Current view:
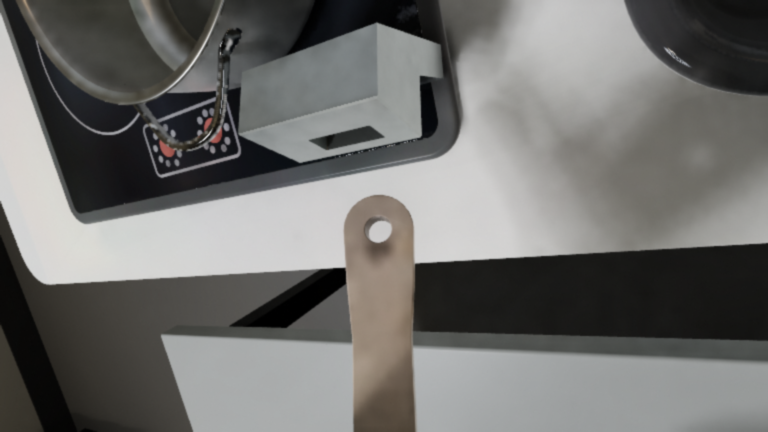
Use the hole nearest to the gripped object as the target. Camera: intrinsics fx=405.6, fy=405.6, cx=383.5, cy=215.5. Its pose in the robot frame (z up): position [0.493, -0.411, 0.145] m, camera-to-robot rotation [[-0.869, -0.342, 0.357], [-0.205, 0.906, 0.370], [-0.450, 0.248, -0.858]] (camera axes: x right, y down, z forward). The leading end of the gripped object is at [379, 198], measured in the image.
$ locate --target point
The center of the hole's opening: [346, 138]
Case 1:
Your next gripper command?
Twist the gripped object 20.7° counterclockwise, as seen from its tail end. Move the gripped object 9.3 mm left and 1.5 mm to the near side. Then slide it straight in.

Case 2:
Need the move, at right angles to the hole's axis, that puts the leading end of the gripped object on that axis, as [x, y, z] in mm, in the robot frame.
[7.4, 0.9, 5.8]

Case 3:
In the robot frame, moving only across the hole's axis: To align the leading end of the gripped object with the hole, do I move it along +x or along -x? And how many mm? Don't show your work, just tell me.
+x, 7.4 mm

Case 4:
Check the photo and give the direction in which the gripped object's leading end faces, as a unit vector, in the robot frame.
[0.43, -0.81, -0.40]

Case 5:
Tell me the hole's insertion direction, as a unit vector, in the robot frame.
[0.42, -0.81, -0.41]
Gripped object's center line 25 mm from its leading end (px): [381, 287]
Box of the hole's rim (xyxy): [307, 125, 385, 150]
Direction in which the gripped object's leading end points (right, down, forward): [-0.03, -0.98, 0.20]
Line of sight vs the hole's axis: 67.3°
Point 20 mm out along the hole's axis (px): [346, 206]
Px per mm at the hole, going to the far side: 1.4
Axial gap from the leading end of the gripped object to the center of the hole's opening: 17.3 mm
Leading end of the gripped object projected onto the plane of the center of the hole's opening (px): [378, 141]
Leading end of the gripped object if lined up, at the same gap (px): [346, 196]
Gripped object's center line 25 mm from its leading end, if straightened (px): [380, 287]
